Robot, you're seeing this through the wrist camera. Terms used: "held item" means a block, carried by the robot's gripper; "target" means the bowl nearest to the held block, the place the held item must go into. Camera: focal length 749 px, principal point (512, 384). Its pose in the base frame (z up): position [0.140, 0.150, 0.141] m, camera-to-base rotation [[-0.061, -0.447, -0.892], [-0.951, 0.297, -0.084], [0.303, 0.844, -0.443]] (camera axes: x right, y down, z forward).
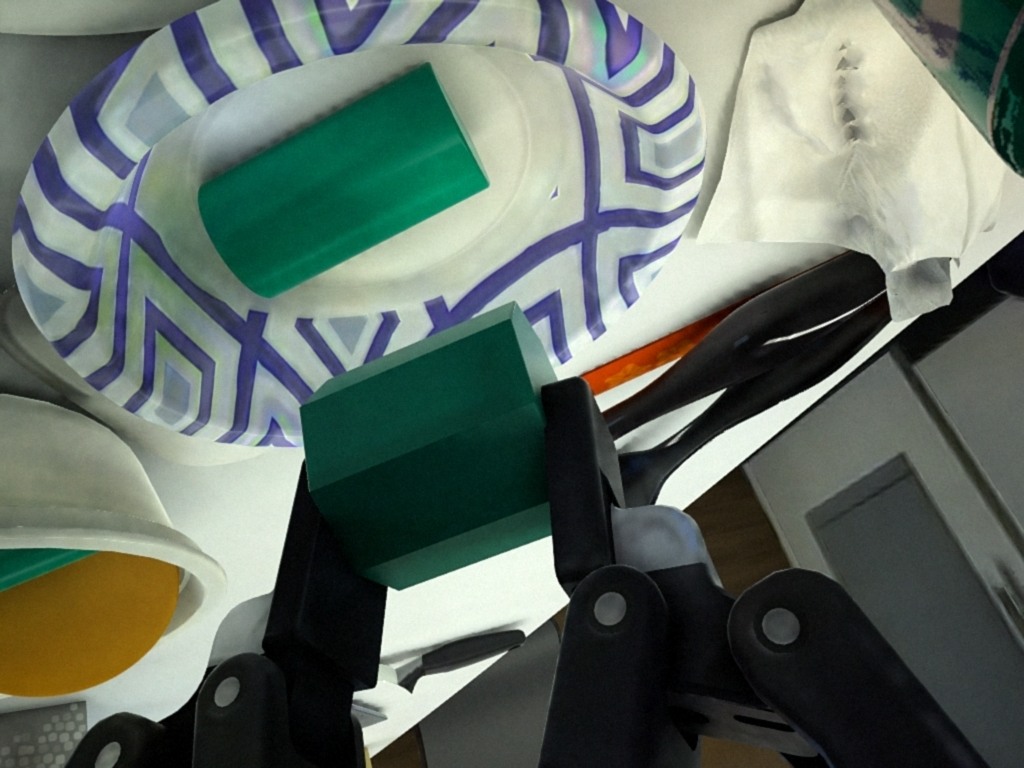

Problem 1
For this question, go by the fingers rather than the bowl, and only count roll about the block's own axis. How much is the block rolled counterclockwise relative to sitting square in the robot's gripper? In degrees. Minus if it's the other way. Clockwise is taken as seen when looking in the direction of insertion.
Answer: -2
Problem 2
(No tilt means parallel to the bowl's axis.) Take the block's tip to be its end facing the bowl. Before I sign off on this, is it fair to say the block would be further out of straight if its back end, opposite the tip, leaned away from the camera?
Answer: No
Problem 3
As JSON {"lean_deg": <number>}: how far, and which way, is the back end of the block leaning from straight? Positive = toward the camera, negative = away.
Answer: {"lean_deg": 3}
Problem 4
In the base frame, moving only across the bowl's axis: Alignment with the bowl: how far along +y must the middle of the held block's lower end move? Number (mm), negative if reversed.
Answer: 1.4
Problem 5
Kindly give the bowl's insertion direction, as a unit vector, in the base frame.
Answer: [0.00, 0.00, -1.00]
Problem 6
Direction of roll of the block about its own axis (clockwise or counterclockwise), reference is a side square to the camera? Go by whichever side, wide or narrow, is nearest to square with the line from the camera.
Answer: Counterclockwise
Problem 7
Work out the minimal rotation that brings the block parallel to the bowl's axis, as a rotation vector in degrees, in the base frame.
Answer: [3, -3, 0]
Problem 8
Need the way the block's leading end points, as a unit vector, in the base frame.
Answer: [-0.06, -0.06, -1.00]
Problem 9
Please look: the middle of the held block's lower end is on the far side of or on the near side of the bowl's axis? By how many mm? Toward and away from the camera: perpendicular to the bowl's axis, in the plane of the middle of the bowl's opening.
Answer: 16.1 mm to the near side
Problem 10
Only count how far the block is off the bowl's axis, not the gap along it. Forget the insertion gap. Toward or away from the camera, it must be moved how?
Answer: Away from the camera
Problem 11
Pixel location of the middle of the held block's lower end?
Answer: (435, 360)
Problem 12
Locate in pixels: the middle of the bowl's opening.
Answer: (406, 285)
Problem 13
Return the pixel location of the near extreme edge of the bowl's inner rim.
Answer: (333, 51)
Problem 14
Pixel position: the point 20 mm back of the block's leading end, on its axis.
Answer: (456, 449)
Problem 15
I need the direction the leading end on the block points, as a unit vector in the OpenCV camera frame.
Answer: [-0.25, -0.83, 0.50]
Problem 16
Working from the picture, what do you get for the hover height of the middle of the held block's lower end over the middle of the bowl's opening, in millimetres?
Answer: 30.9
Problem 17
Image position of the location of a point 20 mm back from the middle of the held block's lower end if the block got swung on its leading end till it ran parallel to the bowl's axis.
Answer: (463, 449)
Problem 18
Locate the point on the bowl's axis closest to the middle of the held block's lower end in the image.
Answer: (441, 397)
